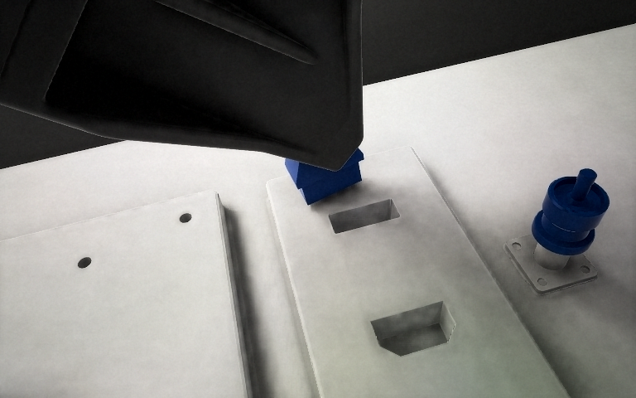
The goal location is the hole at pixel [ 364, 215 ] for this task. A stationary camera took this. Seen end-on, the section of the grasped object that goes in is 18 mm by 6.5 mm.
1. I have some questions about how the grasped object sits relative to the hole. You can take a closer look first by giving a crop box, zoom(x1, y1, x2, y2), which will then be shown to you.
zoom(270, 70, 480, 280)
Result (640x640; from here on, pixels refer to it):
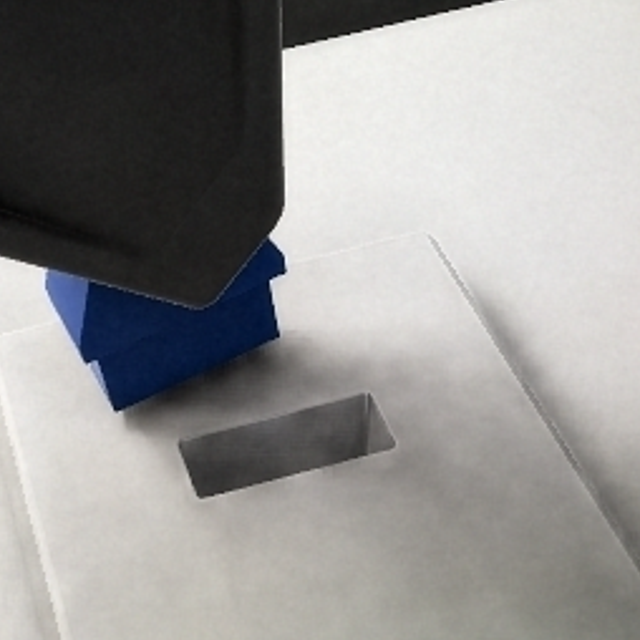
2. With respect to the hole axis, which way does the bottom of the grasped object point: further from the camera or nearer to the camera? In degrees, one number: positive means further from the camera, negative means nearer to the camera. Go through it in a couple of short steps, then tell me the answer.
If it were straight, the grasped object would be seen about 45° from end-on
It's seen about 42° from end-on
Its top leans 45 - 42 = 3° nearer to the camera, so its bottom points further from the camera
Answer: 3
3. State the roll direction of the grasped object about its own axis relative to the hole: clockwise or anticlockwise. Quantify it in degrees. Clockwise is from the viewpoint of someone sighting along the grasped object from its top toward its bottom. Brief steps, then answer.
Across its bottom, its midline runs from (103,391) to (266,316)
Matched to the hole, that would run from (99,382) to (270,324)
So it's rolled about 8° anticlockwise
Answer: anticlockwise, 8 deg
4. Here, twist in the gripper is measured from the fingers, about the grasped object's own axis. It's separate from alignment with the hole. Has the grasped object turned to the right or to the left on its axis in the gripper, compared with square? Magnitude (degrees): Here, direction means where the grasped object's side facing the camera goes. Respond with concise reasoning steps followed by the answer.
Across its bottom, its midline runs from (103,391) to (266,316)
Square in the fingers, that would run from (102,390) to (266,316)
So it's rolled about 0°
Answer: 0 deg
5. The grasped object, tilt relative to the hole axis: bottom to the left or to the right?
right
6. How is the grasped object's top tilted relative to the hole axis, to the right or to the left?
left
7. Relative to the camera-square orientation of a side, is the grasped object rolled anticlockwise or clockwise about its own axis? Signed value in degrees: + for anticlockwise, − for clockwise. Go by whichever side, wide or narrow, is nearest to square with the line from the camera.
13
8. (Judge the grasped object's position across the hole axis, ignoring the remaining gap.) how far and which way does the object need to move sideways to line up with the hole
9.2 mm right
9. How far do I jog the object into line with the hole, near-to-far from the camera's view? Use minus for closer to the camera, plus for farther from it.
-10.5 mm
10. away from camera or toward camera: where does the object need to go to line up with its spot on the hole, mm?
toward camera, 10.5 mm
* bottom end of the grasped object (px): (185,353)
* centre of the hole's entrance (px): (286,443)
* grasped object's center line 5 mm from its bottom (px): (176,319)
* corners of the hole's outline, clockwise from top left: (176,440), (369,391), (398,446), (198,499)
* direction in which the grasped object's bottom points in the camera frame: [0.20, 0.63, 0.75]
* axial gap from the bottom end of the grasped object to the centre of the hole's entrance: 2.5 mm
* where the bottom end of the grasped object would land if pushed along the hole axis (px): (187,371)
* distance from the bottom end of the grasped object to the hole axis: 14.0 mm
